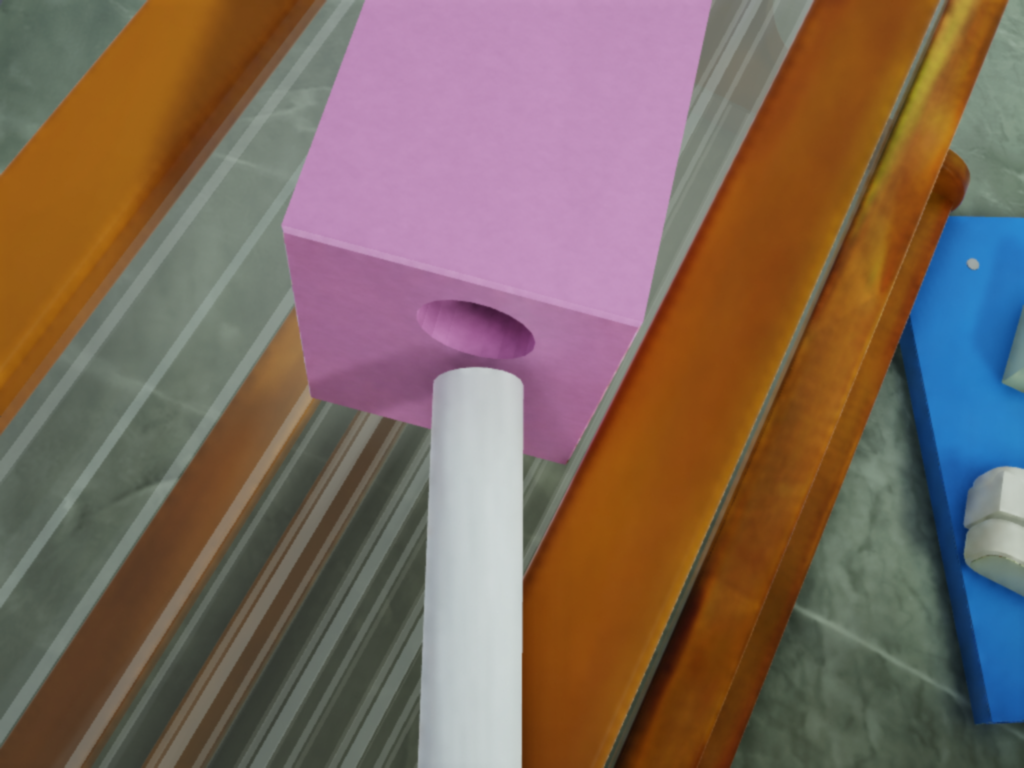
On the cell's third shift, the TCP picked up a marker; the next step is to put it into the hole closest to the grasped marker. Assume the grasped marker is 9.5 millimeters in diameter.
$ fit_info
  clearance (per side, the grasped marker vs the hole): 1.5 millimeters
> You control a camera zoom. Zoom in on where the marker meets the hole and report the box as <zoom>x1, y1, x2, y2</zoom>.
<zoom>140, 248, 660, 768</zoom>
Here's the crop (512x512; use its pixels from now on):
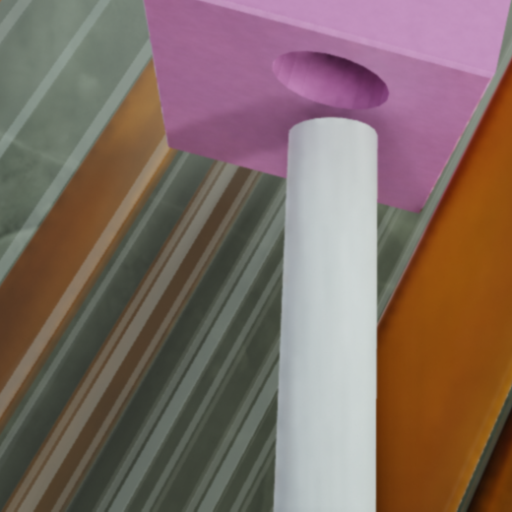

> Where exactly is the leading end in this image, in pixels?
[333, 135]

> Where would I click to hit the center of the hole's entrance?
[330, 81]

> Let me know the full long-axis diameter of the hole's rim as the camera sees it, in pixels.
121 px

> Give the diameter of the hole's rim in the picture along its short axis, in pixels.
50 px

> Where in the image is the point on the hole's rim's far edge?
[324, 104]

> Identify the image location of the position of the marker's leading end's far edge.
[328, 152]

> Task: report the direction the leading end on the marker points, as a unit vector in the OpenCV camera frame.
[0.01, -0.92, 0.39]

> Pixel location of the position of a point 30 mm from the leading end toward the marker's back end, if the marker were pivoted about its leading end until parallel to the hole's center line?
[257, 412]

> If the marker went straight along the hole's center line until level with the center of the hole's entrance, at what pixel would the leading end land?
[340, 106]

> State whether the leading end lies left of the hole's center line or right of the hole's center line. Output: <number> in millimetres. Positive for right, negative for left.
+2

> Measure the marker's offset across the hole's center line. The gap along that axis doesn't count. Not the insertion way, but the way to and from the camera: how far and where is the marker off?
6 mm too far from the camera

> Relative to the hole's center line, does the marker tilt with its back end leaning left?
no

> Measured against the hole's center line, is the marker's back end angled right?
yes

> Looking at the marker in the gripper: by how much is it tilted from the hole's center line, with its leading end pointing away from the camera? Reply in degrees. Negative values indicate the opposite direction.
+2

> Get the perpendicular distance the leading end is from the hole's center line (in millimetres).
6 mm
